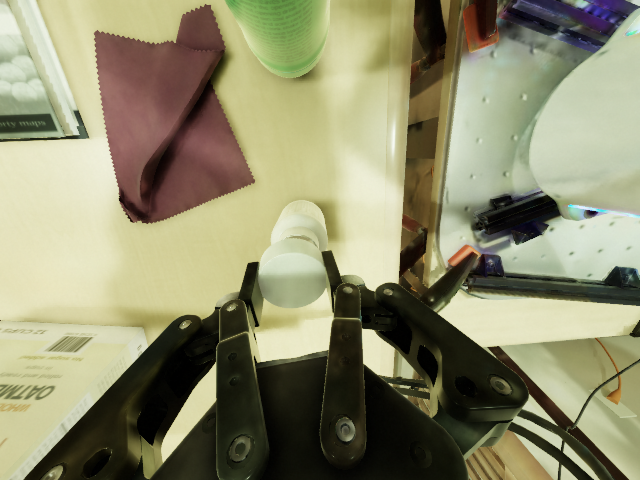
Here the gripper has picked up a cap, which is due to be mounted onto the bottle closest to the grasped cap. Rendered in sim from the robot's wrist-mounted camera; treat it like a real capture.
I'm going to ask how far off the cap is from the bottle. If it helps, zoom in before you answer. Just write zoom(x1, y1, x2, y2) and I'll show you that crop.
zoom(240, 220, 340, 320)
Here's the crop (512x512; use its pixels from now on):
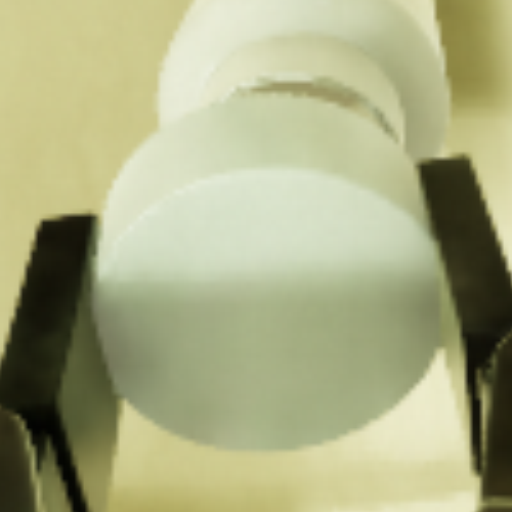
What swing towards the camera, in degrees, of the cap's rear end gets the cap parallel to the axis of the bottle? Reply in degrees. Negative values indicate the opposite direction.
5
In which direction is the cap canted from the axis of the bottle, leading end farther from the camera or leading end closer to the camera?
Closer
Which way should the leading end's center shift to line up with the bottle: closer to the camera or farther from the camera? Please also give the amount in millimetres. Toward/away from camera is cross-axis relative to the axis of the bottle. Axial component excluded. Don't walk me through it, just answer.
0.4 mm closer
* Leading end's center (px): [269, 236]
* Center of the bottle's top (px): [294, 177]
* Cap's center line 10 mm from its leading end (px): [272, 281]
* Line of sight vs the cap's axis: 35 degrees
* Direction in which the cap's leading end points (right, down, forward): [-0.14, -0.47, 0.87]
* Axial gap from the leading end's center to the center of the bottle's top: 18.7 mm
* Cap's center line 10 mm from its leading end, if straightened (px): [263, 274]
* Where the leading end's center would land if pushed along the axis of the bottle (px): [280, 177]
